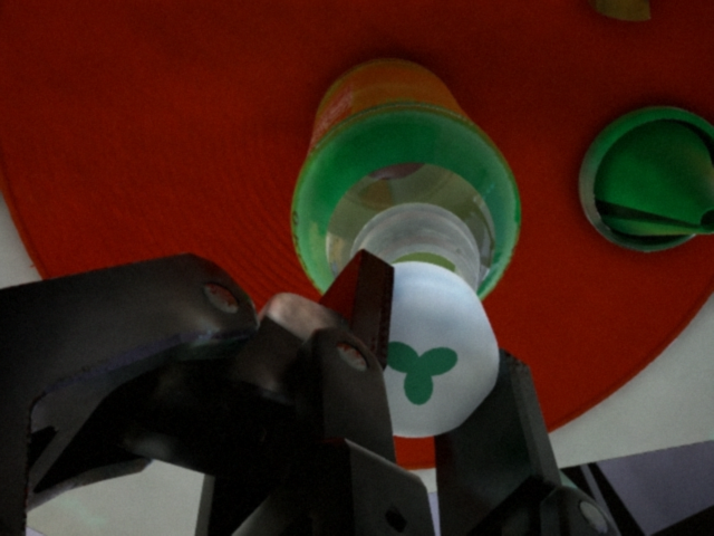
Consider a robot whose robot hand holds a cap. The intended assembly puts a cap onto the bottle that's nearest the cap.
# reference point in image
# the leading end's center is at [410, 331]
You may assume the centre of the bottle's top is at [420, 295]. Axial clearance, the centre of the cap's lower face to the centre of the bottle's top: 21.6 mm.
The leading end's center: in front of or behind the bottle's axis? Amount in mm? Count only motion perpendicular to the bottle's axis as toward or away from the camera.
2.0 mm in front

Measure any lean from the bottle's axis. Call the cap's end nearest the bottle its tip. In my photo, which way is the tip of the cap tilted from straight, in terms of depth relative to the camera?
Away from the camera

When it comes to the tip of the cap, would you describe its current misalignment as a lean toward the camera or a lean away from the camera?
Away

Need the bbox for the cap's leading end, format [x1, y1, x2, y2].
[335, 259, 485, 398]

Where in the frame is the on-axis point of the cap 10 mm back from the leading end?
[414, 353]

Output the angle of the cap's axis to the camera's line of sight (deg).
24

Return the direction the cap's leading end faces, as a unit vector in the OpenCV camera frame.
[-0.01, -0.33, 0.95]

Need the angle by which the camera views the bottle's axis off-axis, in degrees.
23

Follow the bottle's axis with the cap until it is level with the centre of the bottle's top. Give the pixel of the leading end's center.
[404, 290]
